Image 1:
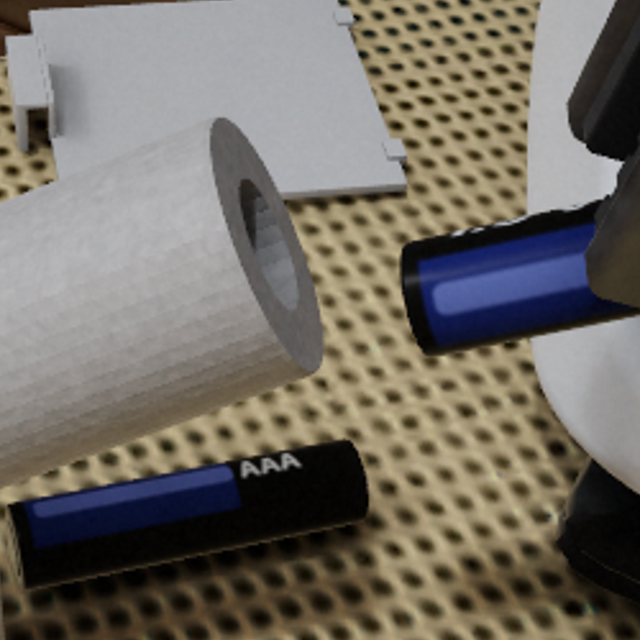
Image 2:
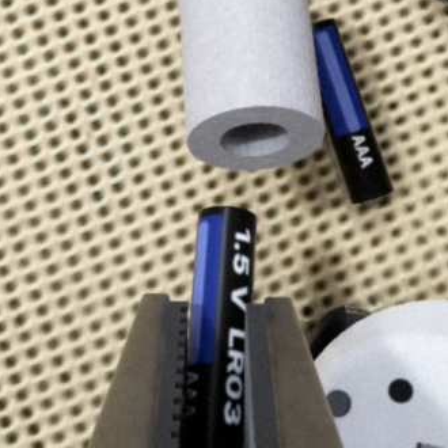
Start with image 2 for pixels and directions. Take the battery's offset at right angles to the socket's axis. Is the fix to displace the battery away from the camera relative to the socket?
No
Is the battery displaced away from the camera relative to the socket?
Yes
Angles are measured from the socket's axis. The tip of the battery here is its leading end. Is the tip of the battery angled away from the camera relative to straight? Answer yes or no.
no
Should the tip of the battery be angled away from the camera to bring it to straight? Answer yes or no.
yes
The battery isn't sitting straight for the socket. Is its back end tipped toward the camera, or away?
Away
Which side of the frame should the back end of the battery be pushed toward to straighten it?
Right
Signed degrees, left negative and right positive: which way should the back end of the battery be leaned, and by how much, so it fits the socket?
+8°
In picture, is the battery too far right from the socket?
No
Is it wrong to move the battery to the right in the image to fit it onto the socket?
No
